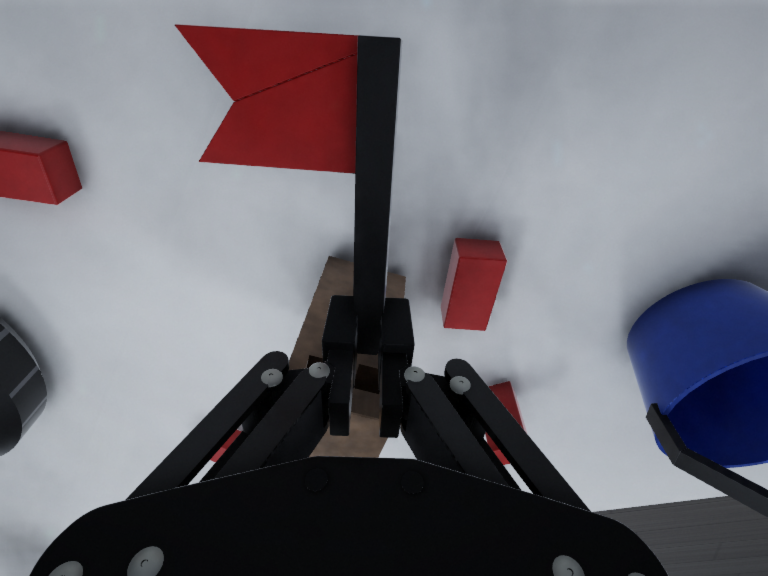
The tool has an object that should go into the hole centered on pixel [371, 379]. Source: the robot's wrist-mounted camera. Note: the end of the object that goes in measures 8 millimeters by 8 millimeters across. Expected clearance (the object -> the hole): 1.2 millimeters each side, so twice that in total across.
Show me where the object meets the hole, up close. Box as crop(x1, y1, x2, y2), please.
crop(250, 250, 490, 490)
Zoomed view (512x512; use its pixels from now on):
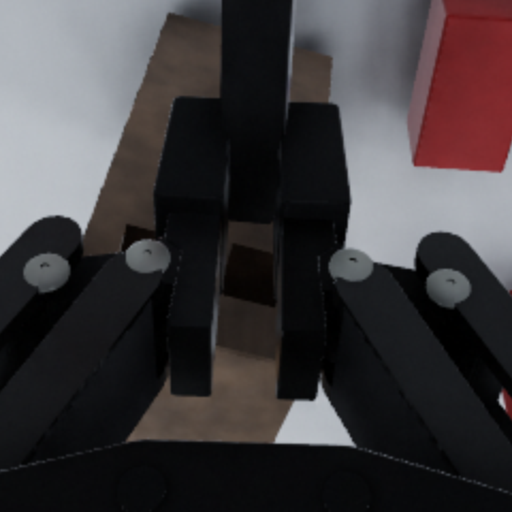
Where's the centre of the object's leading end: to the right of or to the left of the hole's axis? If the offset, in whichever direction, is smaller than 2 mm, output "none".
Left
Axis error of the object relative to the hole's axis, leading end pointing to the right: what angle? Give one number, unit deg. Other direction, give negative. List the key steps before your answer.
Leading end at (251, 210)
20 mm back along its center line: (256, 82)
If it were straight, that would be at (290, 98)
The difference has a component of 37.3 px to the left
At about 8.21 px/mm, that's 37.3 / 8.21 = 4.5 mm
Its back end leans asin(4.5 / 20) = 13° that way, so its leading end points to the right
=> 13
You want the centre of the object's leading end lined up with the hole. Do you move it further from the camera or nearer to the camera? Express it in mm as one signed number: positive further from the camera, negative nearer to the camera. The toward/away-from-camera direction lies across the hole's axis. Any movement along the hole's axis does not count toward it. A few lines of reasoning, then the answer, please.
Leading end at (251, 210), hole at (259, 275)
Gap along the axis ≈ 19.4 mm
Pushed straight in, it lands at (220, 298)
Its miss has a component of 34.8 px nearer to the camera
Scale that way ≈ 5.22 px/mm
Offset = 34.8 / 5.22 = 6.7 mm
=> 6.7
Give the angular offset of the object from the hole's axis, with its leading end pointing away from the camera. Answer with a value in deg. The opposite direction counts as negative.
-4
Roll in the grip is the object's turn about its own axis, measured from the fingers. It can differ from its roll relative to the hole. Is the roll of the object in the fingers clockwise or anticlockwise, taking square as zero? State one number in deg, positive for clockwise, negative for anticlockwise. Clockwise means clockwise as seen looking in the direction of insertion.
5
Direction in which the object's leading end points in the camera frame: [-0.05, 0.86, 0.51]
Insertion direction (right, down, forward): [-0.26, 0.76, 0.59]
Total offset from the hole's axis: 7.9 mm
